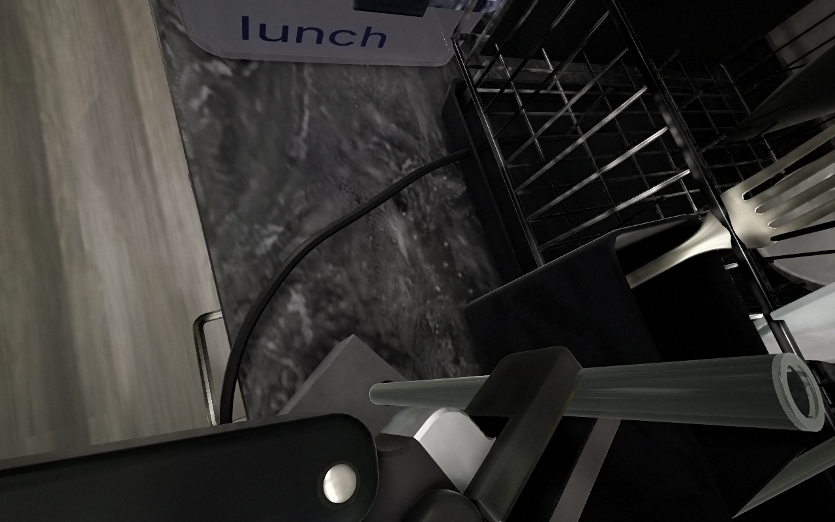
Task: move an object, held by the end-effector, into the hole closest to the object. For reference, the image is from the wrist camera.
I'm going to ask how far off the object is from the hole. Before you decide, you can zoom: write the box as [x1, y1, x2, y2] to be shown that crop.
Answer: [330, 330, 430, 430]
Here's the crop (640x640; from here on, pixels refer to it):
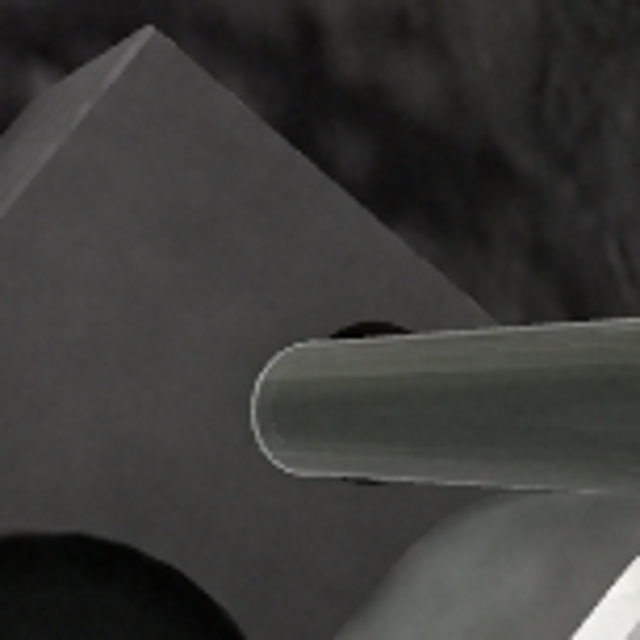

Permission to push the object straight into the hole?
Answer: Not yet. Tilt the object's tail end 4.1 degrees nearer to the camera, pivoting on its leading end. Move the object 0.6 cm further from the camera. Then guide it straight in.
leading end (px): (311, 408)
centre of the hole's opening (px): (372, 402)
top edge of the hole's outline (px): (374, 320)
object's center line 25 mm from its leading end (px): (437, 407)
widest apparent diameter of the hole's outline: 164 px
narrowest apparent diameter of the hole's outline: 146 px
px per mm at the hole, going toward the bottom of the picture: 13.4
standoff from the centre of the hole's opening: 0.2 cm
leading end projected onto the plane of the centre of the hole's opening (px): (303, 408)
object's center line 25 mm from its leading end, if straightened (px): (413, 408)
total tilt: 4.1 degrees
